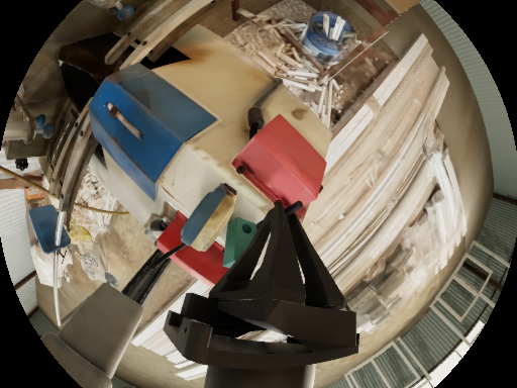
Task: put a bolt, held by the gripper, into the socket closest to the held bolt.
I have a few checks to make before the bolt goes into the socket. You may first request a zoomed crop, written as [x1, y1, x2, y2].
[210, 180, 320, 290]
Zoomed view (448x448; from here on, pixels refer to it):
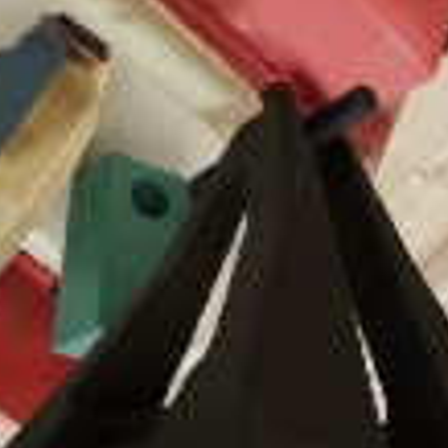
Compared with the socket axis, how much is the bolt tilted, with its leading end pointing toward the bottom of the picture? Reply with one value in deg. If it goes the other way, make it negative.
-3.1
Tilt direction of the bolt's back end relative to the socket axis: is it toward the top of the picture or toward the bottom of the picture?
down
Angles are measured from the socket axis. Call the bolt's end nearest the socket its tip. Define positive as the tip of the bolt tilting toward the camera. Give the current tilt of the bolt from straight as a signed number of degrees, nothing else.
-4.6
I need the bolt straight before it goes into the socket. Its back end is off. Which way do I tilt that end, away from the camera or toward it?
Away from the camera.
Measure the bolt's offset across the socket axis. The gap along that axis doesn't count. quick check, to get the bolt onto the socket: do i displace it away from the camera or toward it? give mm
away from the camera, 2.6 mm
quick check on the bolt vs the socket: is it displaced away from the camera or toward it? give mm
toward the camera, 2.6 mm
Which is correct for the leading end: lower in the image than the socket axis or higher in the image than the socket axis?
lower
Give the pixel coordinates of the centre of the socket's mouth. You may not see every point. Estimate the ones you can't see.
(149, 198)
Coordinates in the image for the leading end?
(207, 194)
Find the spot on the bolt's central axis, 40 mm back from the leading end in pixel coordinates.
(336, 117)
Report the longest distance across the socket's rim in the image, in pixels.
46 px
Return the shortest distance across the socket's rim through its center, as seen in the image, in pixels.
34 px
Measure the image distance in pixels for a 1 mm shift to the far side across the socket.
3.2
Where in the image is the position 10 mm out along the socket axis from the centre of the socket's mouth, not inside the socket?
(173, 180)
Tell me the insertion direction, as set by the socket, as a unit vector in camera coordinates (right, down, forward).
[-0.58, 0.53, 0.62]
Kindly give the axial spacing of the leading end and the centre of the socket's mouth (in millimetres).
18.6 mm
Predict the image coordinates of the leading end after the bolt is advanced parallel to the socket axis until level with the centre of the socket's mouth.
(159, 226)
